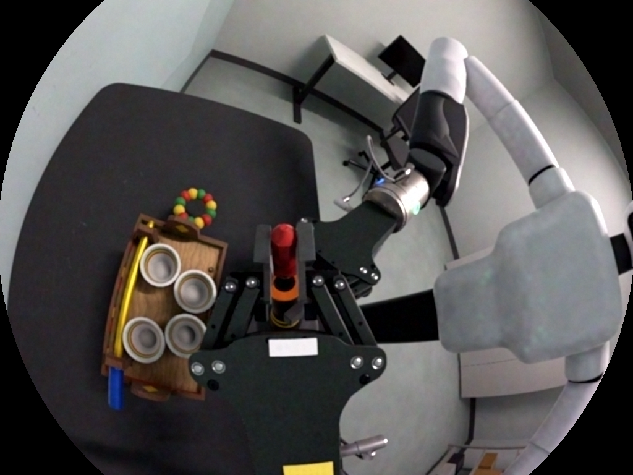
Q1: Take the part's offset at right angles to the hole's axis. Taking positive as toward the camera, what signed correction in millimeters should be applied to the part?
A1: +4 mm
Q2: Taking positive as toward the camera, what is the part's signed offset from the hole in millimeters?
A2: -4 mm
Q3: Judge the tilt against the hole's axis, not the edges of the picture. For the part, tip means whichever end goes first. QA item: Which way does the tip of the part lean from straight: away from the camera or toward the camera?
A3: The tip leans 7° away from the camera.
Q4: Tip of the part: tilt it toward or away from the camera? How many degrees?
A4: Toward, 7°
